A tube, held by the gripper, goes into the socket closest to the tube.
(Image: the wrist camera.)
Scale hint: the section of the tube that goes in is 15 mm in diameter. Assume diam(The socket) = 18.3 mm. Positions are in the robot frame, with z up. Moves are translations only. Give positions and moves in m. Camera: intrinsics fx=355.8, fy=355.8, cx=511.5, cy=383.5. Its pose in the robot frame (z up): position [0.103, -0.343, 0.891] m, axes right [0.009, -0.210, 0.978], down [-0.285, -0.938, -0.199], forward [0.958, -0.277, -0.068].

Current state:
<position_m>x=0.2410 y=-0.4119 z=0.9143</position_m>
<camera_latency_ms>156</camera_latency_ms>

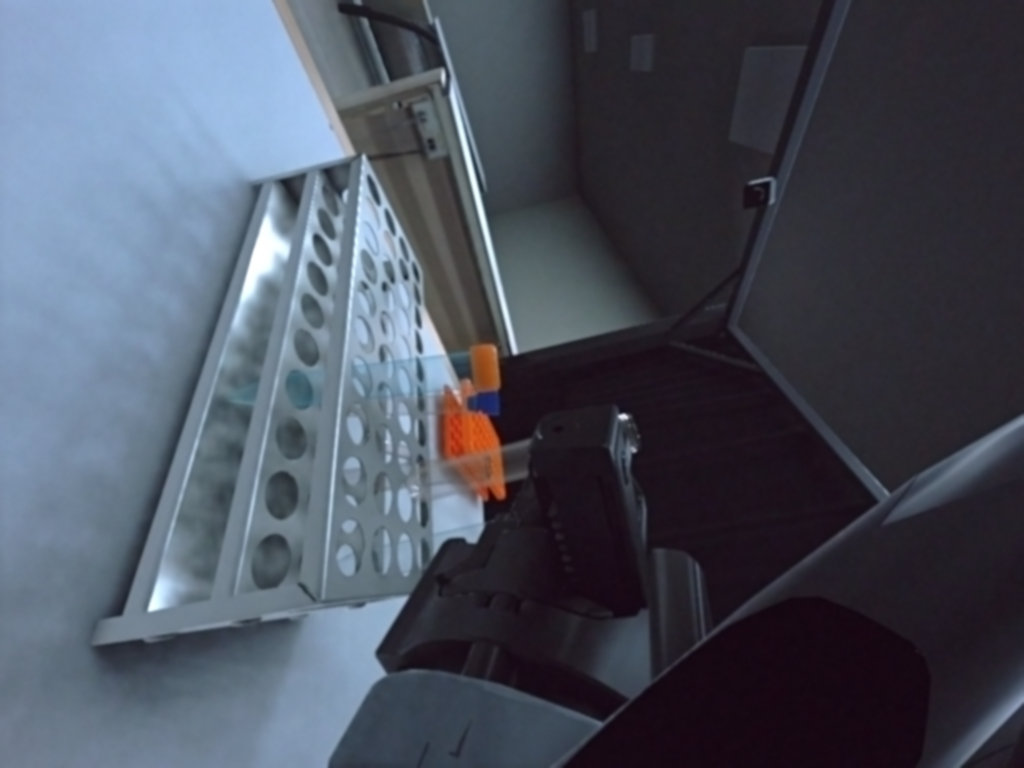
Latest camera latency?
156 ms
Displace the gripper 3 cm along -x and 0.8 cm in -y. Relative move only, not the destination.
x=-0.0300 y=-0.0080 z=0.0000
